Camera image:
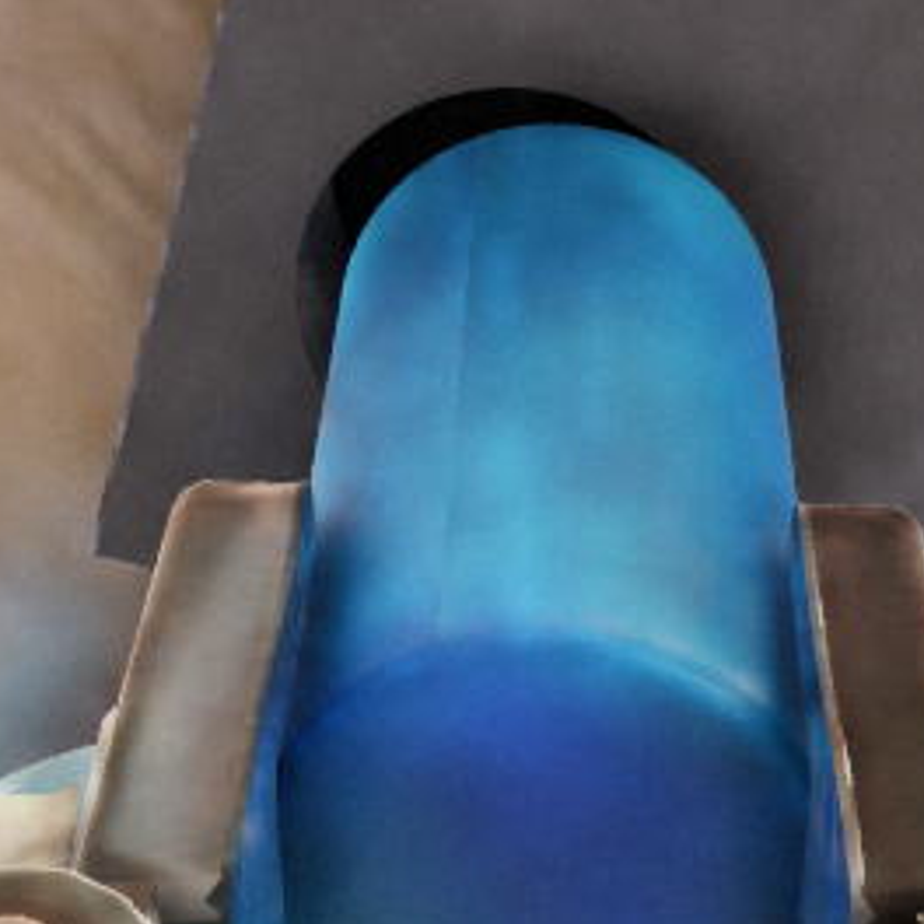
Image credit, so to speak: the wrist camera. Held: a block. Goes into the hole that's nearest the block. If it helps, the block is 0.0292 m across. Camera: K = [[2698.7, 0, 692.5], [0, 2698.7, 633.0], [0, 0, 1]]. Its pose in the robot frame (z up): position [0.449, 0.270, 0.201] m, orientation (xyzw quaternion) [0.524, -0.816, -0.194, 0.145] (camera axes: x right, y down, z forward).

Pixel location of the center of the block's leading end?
(558, 320)

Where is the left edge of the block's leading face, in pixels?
(341, 309)

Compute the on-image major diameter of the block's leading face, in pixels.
430 px

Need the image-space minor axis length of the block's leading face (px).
382 px

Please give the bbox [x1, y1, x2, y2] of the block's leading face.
[342, 119, 772, 504]

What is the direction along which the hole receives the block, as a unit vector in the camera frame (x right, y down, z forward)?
[-0.03, -0.47, 0.88]

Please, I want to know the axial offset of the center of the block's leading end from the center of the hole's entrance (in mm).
3.5 mm

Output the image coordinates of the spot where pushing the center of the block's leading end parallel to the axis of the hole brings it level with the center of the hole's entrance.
(558, 302)

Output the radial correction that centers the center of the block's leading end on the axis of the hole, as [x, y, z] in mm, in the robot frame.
[1.5, 2.8, 0.0]

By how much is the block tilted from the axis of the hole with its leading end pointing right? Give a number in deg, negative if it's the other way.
0

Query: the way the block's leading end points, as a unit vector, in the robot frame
[0.09, -0.05, -0.99]

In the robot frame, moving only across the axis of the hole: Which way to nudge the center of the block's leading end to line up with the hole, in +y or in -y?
+y

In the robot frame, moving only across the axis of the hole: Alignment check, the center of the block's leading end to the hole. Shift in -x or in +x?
+x

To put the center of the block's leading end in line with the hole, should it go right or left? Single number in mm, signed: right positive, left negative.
-3.1

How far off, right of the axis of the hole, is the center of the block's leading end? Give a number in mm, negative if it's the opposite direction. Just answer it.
3.1

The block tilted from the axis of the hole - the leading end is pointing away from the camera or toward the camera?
Toward

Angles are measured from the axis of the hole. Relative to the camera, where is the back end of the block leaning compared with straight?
Away from the camera

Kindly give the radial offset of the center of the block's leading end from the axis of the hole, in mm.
3.1 mm
